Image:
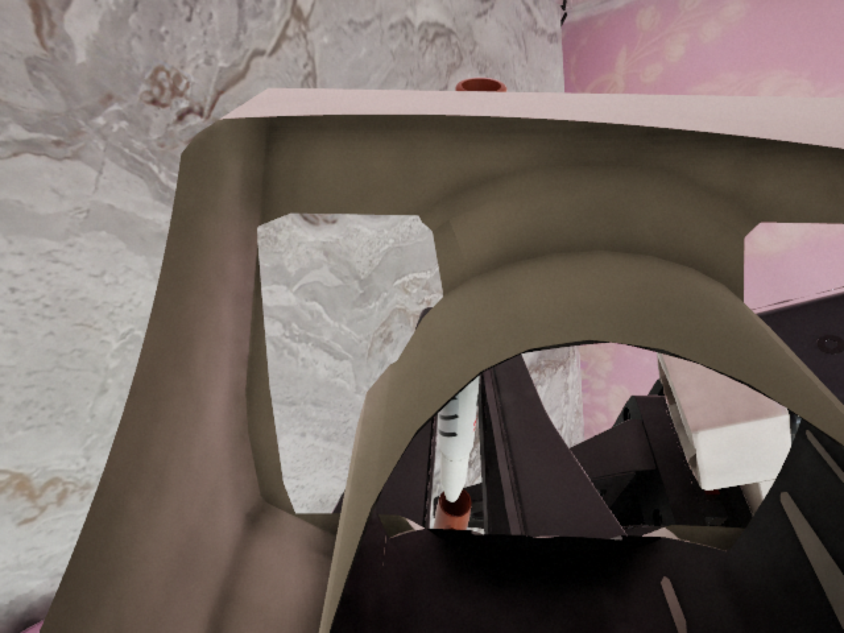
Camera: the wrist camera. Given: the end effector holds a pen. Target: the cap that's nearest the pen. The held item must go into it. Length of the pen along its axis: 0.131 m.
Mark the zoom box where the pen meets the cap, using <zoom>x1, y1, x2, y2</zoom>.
<zoom>390, 410, 530, 550</zoom>
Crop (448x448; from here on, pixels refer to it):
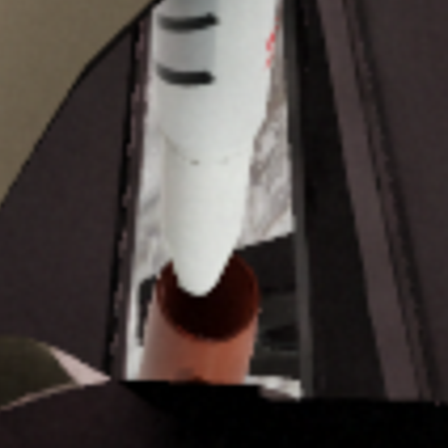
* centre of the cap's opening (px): (207,292)
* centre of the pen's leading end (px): (195,290)
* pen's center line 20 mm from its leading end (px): (203,178)
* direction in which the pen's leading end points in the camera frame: [0.00, 0.74, 0.67]
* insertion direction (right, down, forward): [-0.04, 0.67, 0.74]
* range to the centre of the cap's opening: 19.4 cm
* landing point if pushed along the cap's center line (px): (192,310)
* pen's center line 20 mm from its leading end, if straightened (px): (213,199)
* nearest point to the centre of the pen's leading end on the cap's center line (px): (212,272)

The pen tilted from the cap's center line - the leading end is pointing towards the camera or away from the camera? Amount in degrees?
5.4° towards

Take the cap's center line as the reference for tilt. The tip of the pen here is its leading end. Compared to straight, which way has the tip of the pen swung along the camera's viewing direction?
Toward the camera

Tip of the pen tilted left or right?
Right

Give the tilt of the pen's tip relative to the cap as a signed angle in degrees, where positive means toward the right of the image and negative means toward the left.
+3.5°

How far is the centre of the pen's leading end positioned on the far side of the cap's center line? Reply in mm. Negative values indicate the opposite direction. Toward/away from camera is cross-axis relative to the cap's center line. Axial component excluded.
-2
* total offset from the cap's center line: 3 mm
